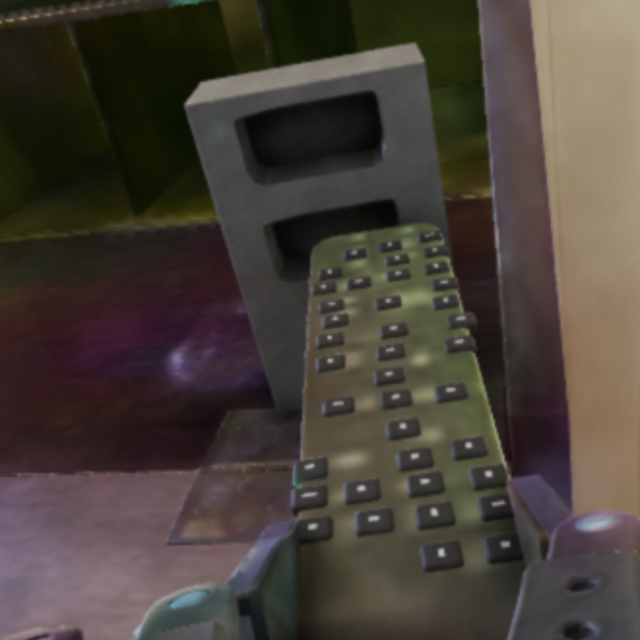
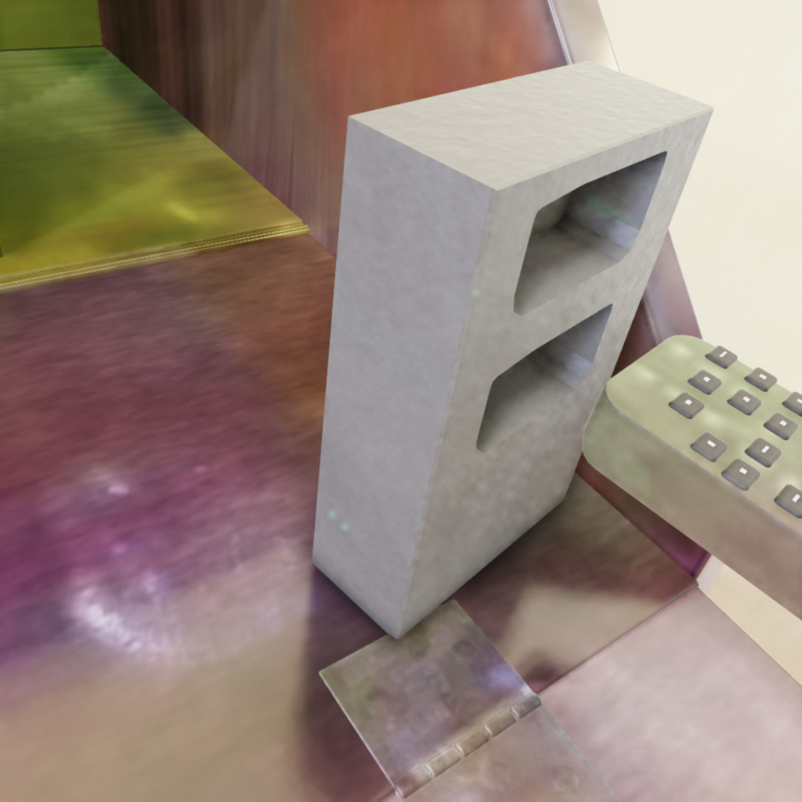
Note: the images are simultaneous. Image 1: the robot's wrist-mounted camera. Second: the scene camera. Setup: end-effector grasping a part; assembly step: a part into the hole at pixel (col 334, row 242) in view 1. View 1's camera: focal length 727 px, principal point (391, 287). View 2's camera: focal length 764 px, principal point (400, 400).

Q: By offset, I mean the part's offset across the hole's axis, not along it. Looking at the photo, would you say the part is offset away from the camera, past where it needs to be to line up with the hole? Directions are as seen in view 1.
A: No
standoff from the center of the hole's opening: 0.0125 m
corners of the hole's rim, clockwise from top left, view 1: (260, 221), (394, 197), (405, 261), (278, 284)

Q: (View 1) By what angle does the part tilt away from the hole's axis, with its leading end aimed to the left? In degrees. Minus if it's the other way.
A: 0.4
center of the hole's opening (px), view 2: (545, 379)
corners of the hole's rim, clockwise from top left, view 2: (493, 374), (614, 301), (585, 382), (471, 462)
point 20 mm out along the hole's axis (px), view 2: (621, 426)
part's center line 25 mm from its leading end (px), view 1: (383, 293)
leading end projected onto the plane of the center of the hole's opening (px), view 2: (580, 358)
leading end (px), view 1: (378, 252)
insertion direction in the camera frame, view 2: [-0.71, -0.52, 0.47]
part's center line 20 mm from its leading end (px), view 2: (702, 436)
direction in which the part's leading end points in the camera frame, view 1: [-0.07, -0.52, 0.85]
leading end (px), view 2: (625, 385)

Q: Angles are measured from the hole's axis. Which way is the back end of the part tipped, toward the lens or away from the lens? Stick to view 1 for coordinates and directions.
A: Away from the lens

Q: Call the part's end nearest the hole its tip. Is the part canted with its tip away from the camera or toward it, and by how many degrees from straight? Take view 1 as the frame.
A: Tip toward the camera, 3.2°
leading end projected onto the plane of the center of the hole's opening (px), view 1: (376, 236)
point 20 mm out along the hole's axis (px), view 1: (334, 268)

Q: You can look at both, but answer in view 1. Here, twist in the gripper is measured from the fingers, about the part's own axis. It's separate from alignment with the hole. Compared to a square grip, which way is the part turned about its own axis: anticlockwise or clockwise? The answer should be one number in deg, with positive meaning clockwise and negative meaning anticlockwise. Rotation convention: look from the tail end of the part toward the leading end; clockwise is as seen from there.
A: 1.8
